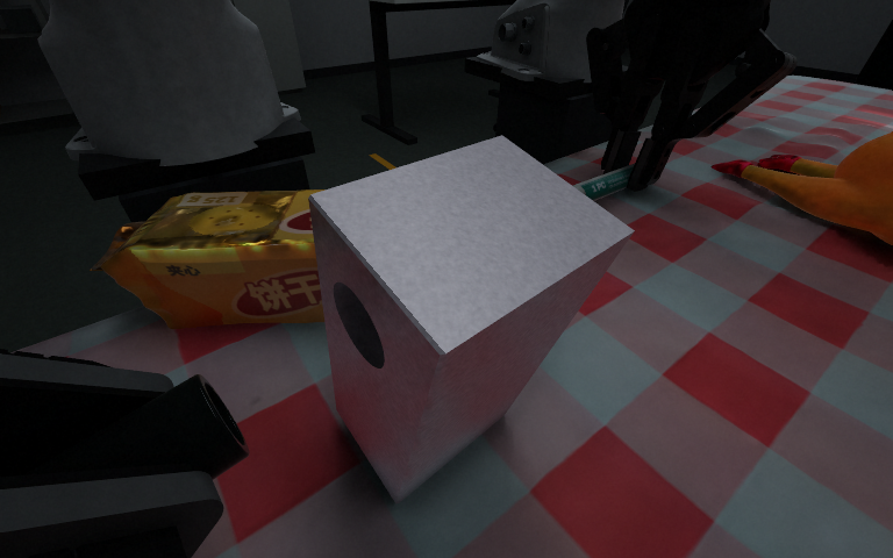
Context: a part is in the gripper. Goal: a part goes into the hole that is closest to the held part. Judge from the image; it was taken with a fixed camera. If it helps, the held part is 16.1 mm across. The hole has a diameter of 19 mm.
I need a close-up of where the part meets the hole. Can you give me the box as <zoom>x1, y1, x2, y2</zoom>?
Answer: <zoom>30, 148, 440, 558</zoom>
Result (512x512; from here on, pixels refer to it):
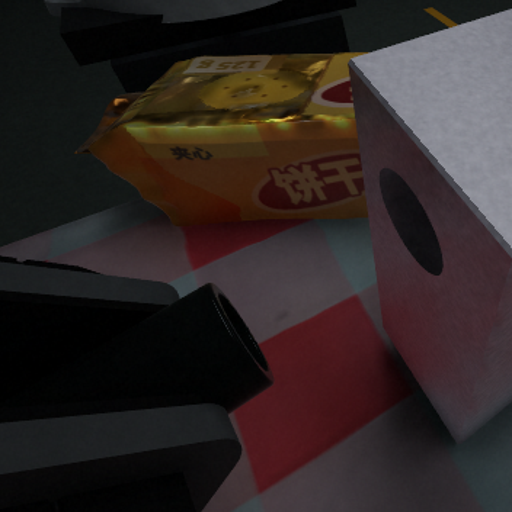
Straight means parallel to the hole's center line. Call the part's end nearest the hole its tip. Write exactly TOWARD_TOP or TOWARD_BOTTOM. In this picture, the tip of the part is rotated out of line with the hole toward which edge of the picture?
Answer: TOWARD_TOP
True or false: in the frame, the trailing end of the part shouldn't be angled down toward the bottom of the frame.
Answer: True
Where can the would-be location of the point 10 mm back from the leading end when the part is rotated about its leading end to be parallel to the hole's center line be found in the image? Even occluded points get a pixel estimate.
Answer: [158, 378]
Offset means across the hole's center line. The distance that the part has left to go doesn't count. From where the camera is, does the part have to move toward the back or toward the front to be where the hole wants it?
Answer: front
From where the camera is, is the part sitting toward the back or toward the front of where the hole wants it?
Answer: back
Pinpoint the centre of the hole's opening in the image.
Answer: [409, 222]
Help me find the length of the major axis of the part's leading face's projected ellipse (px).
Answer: 121 px
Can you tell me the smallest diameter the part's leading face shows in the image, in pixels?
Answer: 14 px
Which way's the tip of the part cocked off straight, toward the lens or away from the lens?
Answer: Toward
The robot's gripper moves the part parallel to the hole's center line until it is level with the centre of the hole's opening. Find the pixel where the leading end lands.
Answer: [415, 238]
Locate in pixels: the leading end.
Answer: [243, 332]
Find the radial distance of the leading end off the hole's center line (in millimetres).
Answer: 3.0 mm
